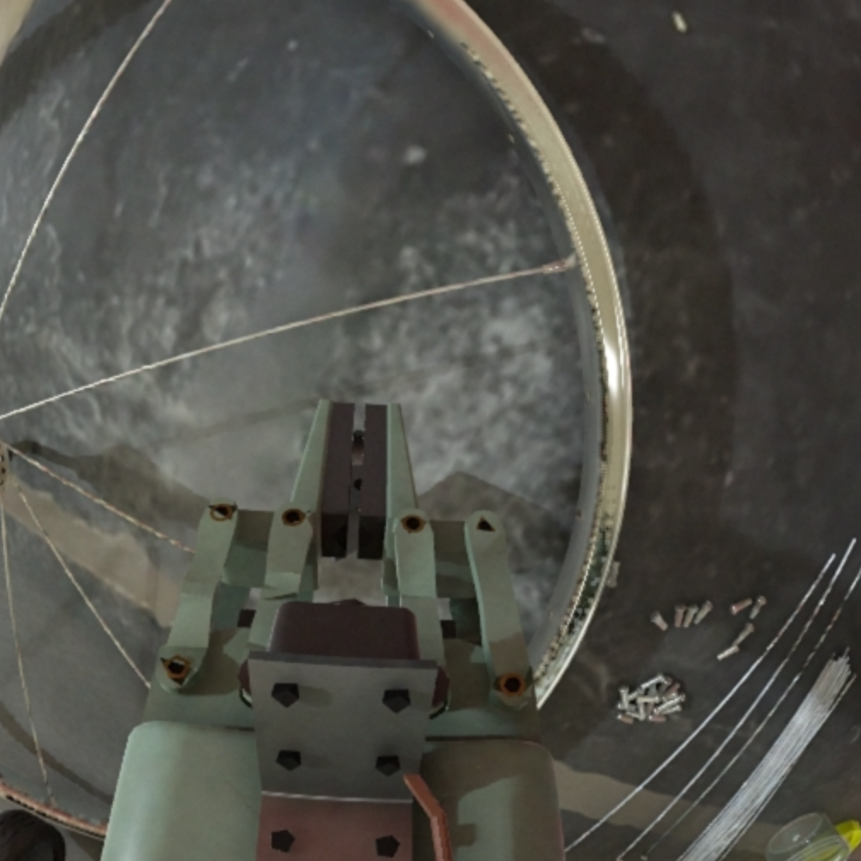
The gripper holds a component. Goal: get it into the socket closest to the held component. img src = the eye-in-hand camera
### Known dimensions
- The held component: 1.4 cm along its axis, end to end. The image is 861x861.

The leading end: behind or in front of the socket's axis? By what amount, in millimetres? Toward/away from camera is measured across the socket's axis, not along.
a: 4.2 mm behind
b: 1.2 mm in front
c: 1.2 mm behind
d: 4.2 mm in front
d
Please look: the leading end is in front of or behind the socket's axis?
in front
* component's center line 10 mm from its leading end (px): (358, 440)
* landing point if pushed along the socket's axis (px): (354, 491)
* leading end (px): (356, 461)
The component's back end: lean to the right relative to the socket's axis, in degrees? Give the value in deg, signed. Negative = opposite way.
-1
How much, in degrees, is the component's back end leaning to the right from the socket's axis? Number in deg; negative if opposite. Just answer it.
-1
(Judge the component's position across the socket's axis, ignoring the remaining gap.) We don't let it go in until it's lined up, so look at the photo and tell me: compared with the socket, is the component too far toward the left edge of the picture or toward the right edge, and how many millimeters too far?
Toward the left edge, 2.8 mm
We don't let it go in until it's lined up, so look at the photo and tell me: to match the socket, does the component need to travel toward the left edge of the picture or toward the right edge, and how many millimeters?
Toward the right edge, 2.8 mm
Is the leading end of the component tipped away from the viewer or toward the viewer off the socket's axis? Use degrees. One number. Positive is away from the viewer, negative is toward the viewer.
0
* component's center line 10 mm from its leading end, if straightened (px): (358, 440)
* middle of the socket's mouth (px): (362, 484)
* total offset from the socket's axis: 5.1 mm
